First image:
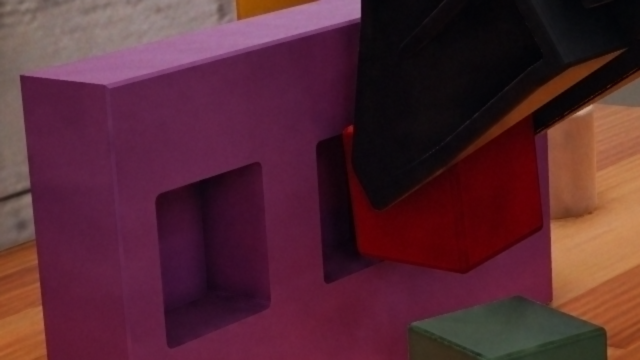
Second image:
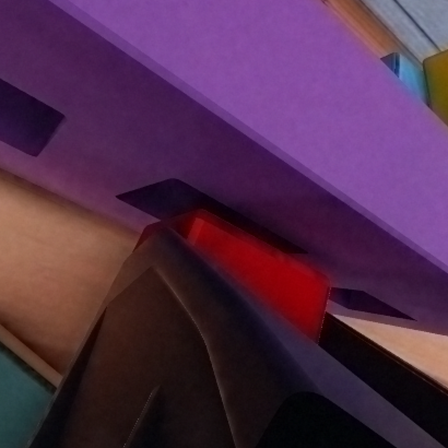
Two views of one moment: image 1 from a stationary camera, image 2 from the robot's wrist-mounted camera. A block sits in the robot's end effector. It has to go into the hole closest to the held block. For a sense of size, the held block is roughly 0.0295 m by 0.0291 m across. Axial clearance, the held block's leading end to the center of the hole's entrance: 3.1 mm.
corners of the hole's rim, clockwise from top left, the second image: (113,196), (175,176), (311,253), (223,251)
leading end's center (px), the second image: (232,247)
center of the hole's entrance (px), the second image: (205,223)
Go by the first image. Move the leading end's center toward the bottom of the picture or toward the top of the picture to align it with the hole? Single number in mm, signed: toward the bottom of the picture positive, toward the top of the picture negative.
6
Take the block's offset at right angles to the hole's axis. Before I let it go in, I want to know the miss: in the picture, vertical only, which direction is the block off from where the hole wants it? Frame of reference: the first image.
Up
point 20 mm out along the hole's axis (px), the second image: (164,326)
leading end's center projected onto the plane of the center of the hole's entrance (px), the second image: (237,232)
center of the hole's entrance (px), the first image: (365,197)
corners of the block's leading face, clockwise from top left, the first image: (338,128), (422,89), (437,213), (355,257)
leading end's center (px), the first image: (389,172)
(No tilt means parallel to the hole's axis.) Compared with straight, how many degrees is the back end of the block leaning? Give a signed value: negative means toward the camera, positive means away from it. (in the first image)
-2°
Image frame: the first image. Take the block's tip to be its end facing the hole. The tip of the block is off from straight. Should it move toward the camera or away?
toward
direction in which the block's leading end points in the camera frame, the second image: [0.32, -0.81, 0.49]
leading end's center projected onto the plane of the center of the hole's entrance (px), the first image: (378,171)
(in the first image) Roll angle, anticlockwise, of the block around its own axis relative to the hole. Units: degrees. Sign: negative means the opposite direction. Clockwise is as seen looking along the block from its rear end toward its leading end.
6
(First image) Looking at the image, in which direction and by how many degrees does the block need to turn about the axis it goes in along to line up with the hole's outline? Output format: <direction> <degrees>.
clockwise 6
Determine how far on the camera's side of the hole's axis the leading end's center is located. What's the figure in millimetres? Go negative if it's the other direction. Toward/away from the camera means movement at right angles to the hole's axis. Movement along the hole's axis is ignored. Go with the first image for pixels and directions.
-3
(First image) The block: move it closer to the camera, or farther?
Closer
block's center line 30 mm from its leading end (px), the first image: (500,187)
